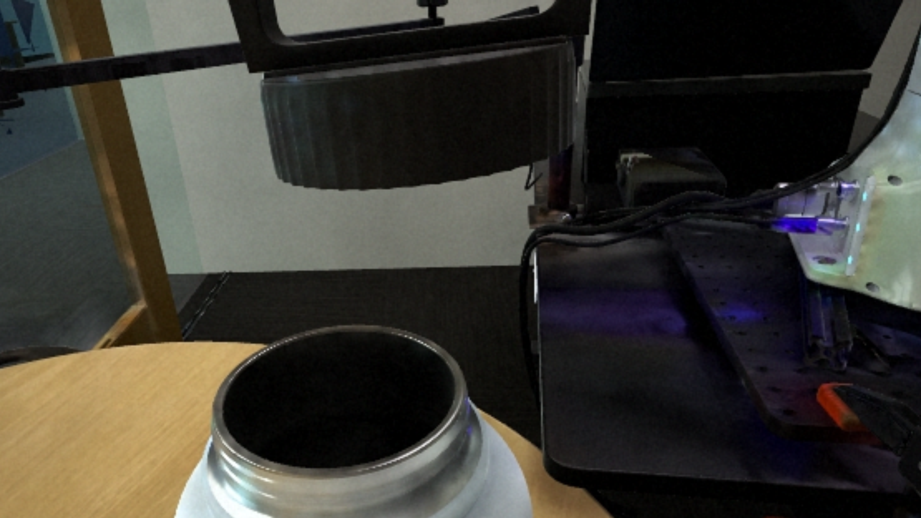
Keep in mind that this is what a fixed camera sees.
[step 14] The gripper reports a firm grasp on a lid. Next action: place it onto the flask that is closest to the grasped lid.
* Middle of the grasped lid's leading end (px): (422, 152)
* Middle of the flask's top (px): (340, 386)
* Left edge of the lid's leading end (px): (277, 171)
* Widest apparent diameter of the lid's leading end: 300 px
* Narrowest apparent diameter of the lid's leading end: 57 px
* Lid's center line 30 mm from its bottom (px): (407, 12)
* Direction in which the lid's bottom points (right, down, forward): [0.12, 0.91, 0.39]
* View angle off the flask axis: 55°
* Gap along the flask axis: 46 mm
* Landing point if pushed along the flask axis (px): (428, 323)
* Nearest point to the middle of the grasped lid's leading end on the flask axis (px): (317, 193)

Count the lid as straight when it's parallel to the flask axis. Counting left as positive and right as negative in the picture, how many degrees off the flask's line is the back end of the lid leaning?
3°

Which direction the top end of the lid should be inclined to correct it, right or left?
It should be inclined to the right.

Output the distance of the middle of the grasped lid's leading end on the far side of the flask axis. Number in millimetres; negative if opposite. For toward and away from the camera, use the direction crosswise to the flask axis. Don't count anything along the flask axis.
26

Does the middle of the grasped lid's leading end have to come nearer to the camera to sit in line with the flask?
Yes

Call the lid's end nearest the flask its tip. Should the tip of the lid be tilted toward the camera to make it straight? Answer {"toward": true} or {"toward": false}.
{"toward": false}

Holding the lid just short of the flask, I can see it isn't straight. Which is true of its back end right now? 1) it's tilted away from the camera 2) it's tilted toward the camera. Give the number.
1
